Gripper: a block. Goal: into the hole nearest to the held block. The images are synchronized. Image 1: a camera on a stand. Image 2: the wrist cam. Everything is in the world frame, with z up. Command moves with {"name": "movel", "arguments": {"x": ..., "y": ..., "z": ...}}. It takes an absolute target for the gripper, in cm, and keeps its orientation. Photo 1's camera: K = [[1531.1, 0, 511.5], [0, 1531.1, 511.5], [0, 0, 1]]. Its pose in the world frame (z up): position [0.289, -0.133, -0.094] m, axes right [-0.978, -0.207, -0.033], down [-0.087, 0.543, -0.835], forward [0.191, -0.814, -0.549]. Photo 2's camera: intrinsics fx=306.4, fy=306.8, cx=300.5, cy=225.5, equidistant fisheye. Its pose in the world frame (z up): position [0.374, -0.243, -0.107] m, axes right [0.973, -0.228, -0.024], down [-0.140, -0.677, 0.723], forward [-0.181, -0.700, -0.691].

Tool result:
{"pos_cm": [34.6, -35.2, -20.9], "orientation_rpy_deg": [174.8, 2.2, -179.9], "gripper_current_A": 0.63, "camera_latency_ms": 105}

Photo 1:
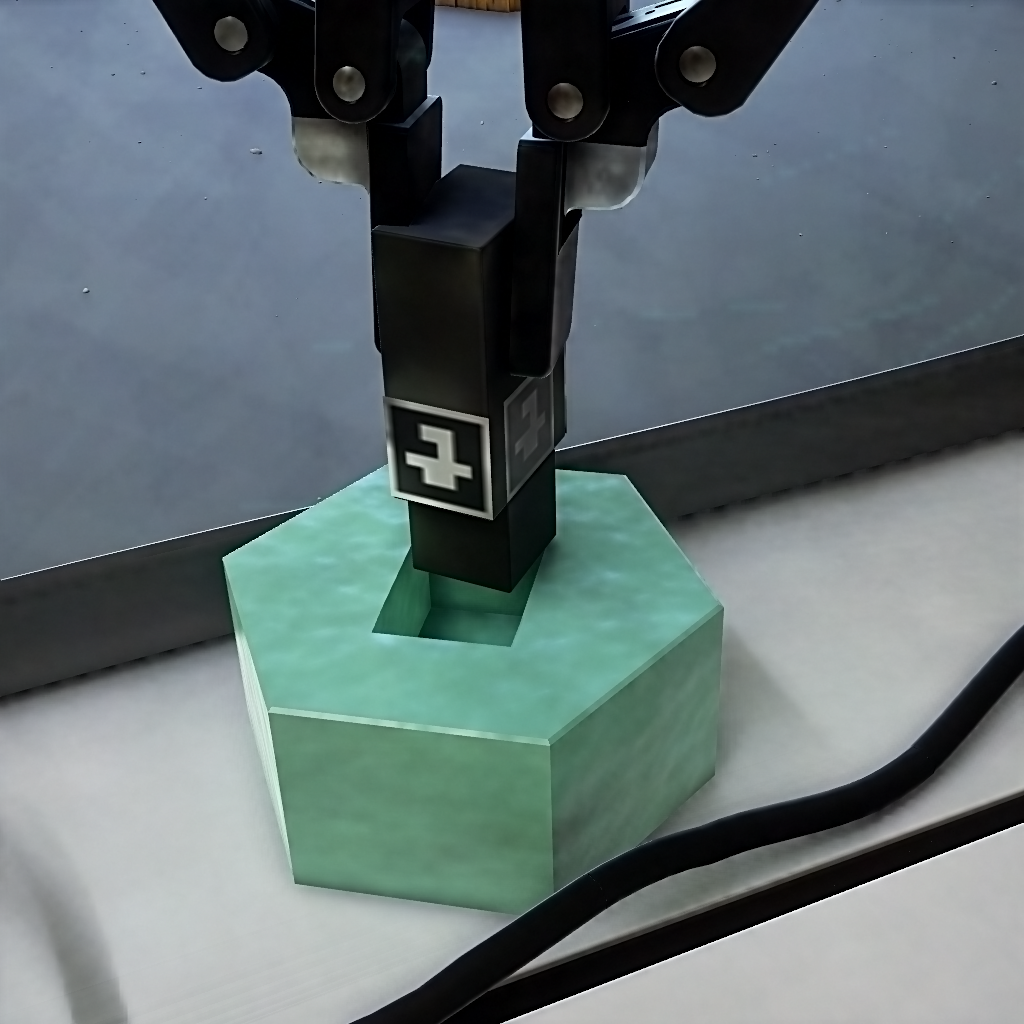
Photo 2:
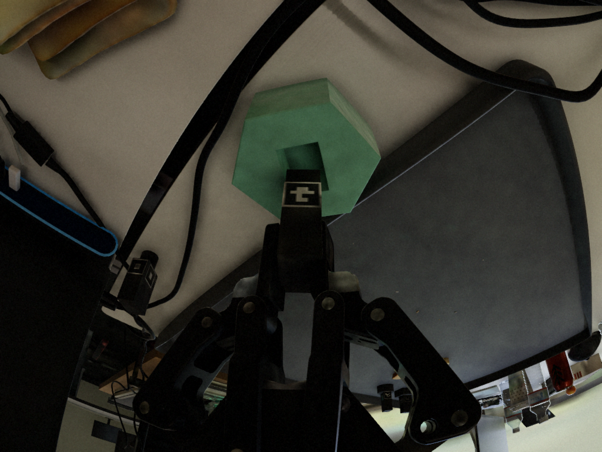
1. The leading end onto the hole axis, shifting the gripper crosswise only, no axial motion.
{"name": "movel", "arguments": {"x": 34.8, "y": -34.4, "z": -20.9}}
